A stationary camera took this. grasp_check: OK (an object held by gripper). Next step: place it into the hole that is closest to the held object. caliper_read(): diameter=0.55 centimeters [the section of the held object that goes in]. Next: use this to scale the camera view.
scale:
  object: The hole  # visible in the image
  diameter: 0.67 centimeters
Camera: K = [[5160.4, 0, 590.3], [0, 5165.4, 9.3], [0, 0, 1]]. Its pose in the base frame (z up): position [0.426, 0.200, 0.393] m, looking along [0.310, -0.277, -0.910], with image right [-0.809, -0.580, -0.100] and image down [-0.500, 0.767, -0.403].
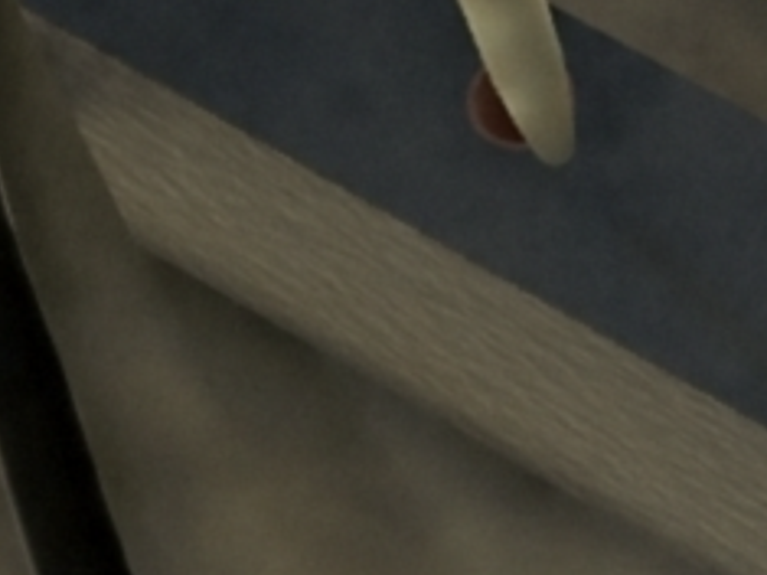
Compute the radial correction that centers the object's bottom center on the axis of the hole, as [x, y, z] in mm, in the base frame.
[5.7, -2.7, 0.0]
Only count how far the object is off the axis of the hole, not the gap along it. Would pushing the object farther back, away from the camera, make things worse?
No
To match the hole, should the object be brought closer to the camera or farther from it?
Farther
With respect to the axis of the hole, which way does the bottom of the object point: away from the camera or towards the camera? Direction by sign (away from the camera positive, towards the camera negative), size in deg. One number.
-1.0
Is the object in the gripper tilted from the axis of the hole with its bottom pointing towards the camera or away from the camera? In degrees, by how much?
Towards, 1.0 deg
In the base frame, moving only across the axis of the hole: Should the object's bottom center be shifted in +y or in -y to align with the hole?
-y
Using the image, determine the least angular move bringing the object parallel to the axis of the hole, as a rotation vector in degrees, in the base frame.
[1, -2, 0]
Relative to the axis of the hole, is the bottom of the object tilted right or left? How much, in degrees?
Right, 1.5 deg
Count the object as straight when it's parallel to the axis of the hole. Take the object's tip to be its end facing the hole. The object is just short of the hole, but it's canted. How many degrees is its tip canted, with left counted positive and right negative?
-1.5°
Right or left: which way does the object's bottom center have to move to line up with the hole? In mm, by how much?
Left, 1 mm
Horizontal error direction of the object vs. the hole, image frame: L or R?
R
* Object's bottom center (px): (557,152)
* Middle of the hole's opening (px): (520,99)
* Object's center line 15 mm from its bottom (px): (527,68)
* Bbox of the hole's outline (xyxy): [473, 56, 567, 142]
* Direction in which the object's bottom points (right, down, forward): [0.13, 0.41, 0.90]
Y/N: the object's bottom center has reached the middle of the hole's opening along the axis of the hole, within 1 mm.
No
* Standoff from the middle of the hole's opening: 3 mm
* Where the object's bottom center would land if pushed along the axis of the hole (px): (561,168)
